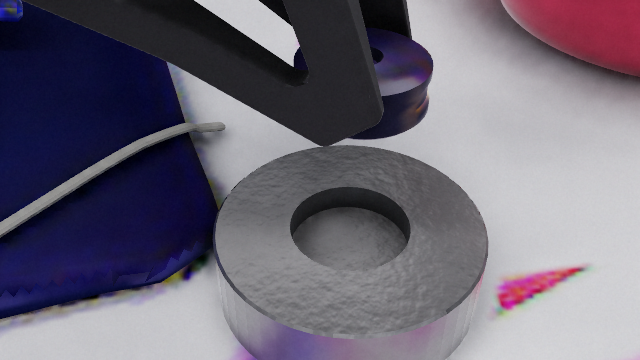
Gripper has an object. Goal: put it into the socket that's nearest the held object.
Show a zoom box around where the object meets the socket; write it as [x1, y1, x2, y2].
[210, 0, 550, 340]
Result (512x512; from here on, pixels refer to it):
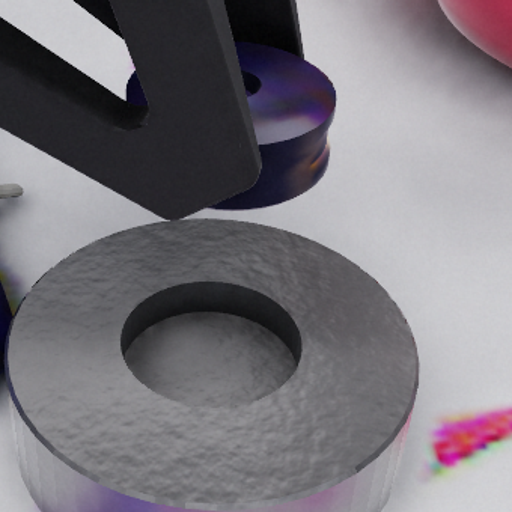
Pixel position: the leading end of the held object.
[227, 157]
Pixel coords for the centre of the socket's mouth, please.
[211, 340]
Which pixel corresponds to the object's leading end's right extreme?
[328, 161]
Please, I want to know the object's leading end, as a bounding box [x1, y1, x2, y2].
[127, 107, 328, 215]
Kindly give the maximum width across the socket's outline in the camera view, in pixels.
182 px
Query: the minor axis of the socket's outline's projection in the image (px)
125 px
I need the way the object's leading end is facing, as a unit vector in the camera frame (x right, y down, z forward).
[-0.01, 0.78, 0.62]
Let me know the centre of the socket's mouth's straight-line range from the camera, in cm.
16.5 cm
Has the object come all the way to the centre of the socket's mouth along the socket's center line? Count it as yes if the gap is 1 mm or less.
No
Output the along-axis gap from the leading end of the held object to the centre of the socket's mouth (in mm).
32.6 mm
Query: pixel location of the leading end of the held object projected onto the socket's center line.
[219, 166]
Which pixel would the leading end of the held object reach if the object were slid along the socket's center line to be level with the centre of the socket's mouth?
[217, 329]
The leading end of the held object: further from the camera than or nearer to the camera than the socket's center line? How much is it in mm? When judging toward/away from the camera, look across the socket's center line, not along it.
Further, 2.5 mm
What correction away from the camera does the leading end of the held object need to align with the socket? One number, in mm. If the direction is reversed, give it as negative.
-2.5
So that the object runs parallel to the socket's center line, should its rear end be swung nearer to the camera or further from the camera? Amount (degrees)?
Nearer, 1°
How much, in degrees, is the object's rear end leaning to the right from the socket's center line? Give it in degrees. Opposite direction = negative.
0
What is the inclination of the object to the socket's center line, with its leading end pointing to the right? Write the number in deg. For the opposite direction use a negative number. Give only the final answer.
0
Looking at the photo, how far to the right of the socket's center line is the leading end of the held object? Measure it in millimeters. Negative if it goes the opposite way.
1.0
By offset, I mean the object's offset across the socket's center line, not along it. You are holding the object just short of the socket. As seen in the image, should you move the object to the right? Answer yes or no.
No
